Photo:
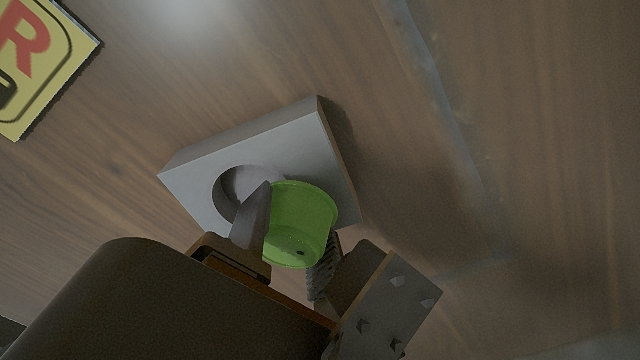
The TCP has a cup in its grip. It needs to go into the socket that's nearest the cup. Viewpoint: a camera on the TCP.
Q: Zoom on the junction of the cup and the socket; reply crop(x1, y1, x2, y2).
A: crop(100, 40, 420, 360)
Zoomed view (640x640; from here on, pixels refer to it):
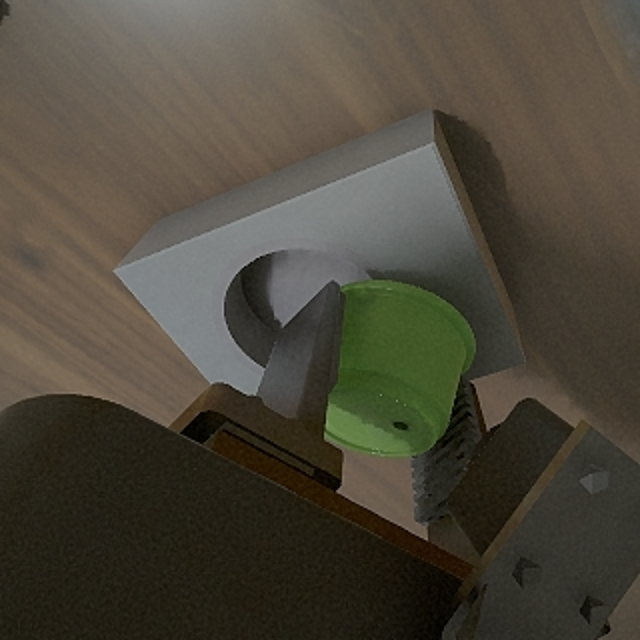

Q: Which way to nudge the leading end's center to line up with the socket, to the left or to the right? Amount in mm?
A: 27.5 mm left

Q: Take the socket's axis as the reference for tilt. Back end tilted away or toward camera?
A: away

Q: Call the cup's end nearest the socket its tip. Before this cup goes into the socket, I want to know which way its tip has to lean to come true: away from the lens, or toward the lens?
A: Away from the lens

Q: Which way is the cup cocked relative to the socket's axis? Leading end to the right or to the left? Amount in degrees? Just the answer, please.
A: 8.2° right

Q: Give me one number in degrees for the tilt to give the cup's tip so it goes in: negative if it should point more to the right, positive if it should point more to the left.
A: +8.2°

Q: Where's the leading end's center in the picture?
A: (395, 335)

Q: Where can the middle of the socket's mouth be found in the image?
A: (308, 320)

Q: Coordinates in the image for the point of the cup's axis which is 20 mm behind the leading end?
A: (379, 389)

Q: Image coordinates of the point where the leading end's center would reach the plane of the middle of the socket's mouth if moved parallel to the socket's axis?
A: (396, 320)
